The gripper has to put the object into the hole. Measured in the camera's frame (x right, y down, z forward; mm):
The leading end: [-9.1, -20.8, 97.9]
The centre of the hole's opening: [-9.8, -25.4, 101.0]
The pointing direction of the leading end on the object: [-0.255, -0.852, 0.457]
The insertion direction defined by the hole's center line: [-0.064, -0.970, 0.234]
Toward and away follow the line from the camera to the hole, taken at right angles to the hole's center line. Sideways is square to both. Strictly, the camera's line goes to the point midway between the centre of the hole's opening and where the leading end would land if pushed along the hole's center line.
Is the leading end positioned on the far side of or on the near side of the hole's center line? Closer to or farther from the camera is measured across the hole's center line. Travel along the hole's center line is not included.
near side
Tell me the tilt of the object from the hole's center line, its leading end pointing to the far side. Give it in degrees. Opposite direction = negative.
15
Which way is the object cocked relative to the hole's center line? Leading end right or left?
left
